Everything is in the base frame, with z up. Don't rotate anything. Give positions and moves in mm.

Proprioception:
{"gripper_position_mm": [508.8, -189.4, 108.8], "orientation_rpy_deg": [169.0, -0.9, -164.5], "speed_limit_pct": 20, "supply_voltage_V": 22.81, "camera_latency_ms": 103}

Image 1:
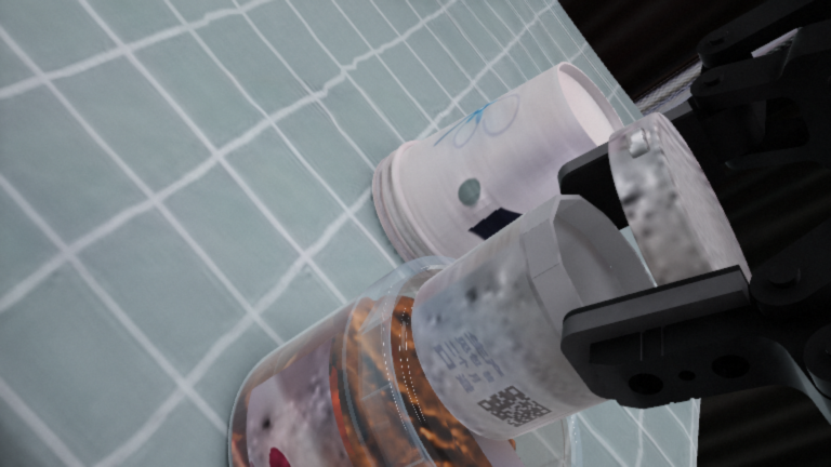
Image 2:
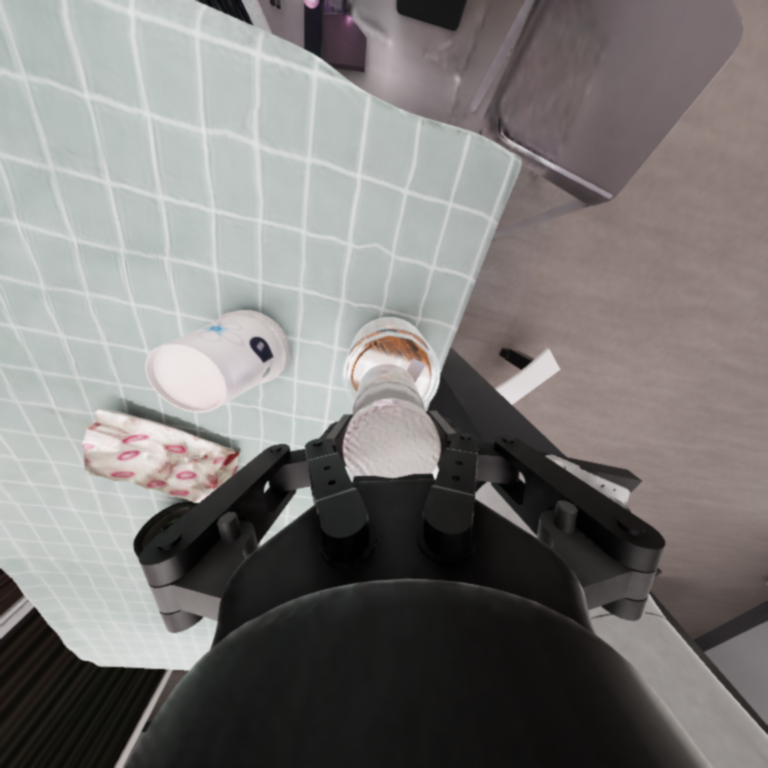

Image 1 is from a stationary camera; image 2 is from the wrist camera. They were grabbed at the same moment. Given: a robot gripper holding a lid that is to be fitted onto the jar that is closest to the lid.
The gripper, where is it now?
[508.8, -189.4, 108.8]

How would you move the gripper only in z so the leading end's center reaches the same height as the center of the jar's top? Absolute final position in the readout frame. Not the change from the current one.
[508.8, -189.4, 92.7]

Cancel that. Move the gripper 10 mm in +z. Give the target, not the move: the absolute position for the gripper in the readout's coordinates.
[508.8, -189.4, 118.8]
